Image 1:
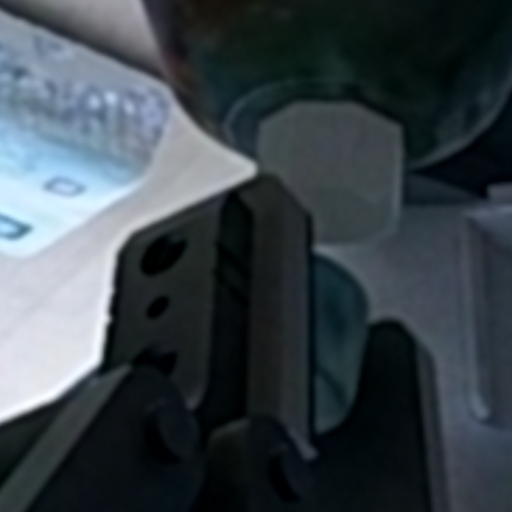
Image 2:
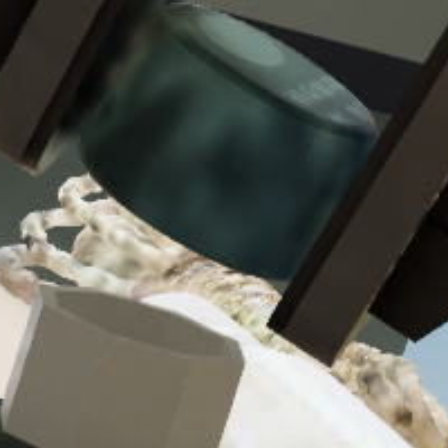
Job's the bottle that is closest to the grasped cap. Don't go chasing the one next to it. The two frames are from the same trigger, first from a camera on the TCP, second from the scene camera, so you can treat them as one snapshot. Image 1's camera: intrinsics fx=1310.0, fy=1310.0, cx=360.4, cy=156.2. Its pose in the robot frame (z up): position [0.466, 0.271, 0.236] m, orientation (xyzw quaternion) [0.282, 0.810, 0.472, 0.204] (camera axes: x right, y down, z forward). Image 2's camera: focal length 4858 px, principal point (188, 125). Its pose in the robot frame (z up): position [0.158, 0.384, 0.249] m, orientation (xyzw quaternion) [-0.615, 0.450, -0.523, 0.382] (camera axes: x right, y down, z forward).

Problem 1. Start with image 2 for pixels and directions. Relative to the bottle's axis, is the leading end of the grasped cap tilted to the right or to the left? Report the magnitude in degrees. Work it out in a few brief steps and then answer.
Leading end at (186, 213)
10 mm back along its center line: (242, 118)
If it were straight, that would be at (220, 106)
The difference has a component of 24.1 px to the right
At about 11.37 px/mm, that's 24.1 / 11.37 = 2.1 mm
Its back end leans asin(2.1 / 10) = 12° that way, so its leading end points to the left
=> Left, 12°

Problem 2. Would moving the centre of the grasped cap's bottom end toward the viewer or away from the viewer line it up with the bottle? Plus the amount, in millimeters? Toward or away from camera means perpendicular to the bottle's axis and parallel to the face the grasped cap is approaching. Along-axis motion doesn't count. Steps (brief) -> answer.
Image 2: leading end at (186, 213), bottle at (142, 323)
Image 1: leading end at (278, 291), bottle at (325, 217)
Let g be the gap along the axis, d the offset away from image 2's camera, and s the offset to the right in image 2
s ≈ 0.8 mm
In image 2 it looks 10.4 mm out along the axis: 0.98 g + 0.2 d = 10.4
In image 1 it looks -5.2 mm across the axis (right is positive): -0.72 d - 0.69 s = -5.2
Solving: g = 9.3 mm, d = 6.5 mm
=> Toward, 6.5 mm

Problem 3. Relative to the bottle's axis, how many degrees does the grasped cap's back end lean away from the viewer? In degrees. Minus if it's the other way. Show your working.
If it were straight, the grasped cap would be seen about 80° from end-on
It's seen about 76° from end-on
Its back end leans 80 - 76 = 4° toward the viewer, so its leading end points away from the viewer
=> -4
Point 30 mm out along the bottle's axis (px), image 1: (305, 444)
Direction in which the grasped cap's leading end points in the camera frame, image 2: [-0.49, 0.84, 0.22]
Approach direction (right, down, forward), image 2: [-0.30, 0.94, 0.16]
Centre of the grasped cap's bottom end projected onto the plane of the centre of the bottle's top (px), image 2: (155, 311)
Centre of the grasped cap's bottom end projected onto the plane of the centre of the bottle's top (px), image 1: (284, 226)

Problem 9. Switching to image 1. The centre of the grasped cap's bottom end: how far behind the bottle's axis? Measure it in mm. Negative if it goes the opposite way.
+4.0

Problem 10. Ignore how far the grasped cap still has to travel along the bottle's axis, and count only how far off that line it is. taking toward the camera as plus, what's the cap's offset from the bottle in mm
-4.0 mm
